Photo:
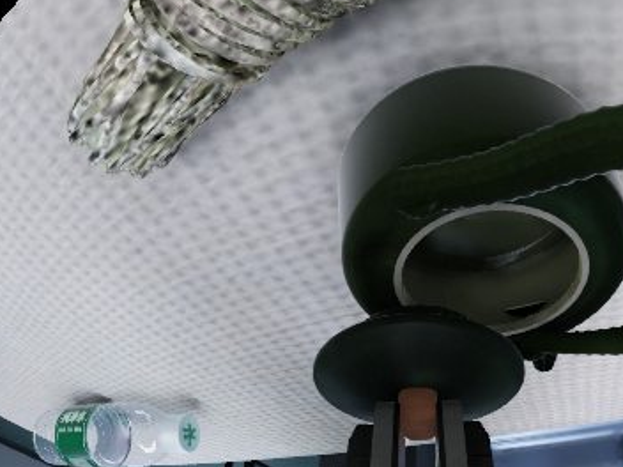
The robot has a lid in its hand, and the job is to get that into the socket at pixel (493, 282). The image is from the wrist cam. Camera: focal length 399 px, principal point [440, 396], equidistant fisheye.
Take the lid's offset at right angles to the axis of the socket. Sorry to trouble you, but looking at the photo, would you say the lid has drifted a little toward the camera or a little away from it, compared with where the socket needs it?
away

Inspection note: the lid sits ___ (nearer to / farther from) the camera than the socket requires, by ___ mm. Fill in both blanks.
Farther from, 15.5 mm

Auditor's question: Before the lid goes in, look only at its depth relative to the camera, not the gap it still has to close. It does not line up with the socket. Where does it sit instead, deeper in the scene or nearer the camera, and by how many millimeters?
Deeper in the scene, 15.5 mm

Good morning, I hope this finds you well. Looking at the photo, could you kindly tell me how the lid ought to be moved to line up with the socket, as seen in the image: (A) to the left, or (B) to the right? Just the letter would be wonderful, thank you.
B

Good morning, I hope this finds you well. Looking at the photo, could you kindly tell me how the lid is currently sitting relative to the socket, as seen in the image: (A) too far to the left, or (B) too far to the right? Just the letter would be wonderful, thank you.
A
